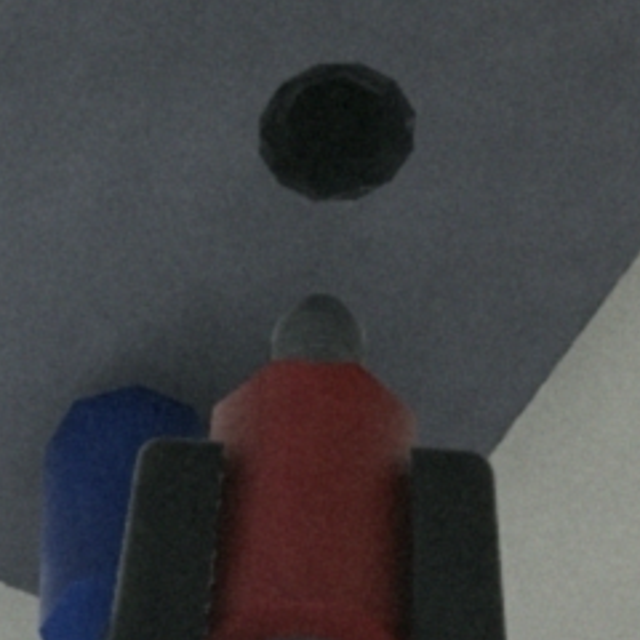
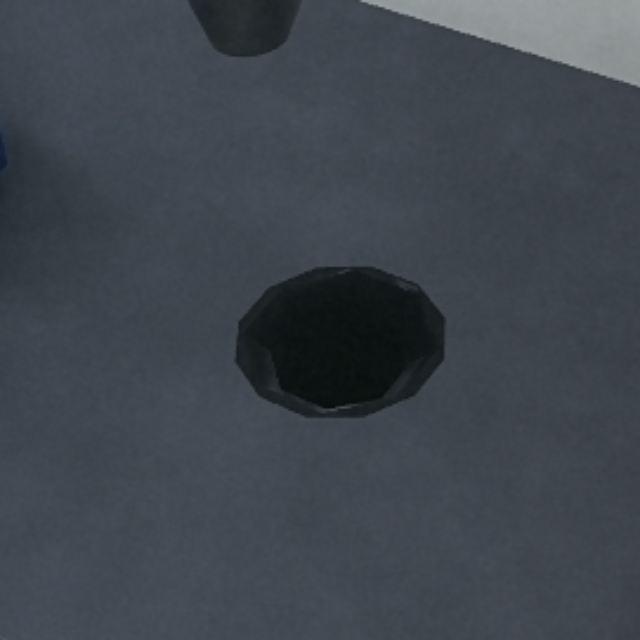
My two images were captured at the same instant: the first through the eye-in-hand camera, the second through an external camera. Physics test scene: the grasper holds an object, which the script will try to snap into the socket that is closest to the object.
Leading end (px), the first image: (320, 315)
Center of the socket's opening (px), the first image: (337, 132)
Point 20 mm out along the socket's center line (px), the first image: (361, 240)
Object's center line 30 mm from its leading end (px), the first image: (308, 540)
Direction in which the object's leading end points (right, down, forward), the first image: [0.02, -0.47, 0.88]
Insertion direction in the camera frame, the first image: [-0.11, -0.46, 0.88]
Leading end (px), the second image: (250, 39)
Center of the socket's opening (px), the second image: (339, 339)
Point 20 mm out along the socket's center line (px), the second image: (338, 115)
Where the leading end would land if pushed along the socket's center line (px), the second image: (265, 303)
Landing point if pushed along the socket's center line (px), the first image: (297, 185)
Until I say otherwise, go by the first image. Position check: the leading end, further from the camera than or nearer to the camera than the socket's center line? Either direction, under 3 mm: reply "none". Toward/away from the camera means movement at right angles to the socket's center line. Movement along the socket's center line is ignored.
Further
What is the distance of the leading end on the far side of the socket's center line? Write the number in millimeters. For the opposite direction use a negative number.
4.9
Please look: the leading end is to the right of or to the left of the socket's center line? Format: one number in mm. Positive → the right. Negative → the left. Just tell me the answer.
-4.8
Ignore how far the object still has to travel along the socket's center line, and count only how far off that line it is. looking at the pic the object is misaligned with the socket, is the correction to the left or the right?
to the right
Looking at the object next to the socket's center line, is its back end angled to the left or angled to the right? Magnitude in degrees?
Left, 7°
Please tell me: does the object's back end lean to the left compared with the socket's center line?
Yes
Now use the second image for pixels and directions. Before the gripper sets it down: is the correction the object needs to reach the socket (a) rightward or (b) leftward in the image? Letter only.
a
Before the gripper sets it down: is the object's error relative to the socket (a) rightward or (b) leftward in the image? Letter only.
b
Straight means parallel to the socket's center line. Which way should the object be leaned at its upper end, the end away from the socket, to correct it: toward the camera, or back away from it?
Toward the camera
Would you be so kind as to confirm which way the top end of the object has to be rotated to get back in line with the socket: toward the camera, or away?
Toward
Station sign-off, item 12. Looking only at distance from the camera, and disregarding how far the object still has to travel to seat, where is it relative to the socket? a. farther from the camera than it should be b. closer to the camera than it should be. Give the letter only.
a
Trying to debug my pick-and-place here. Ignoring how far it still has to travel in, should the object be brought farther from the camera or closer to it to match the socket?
Closer
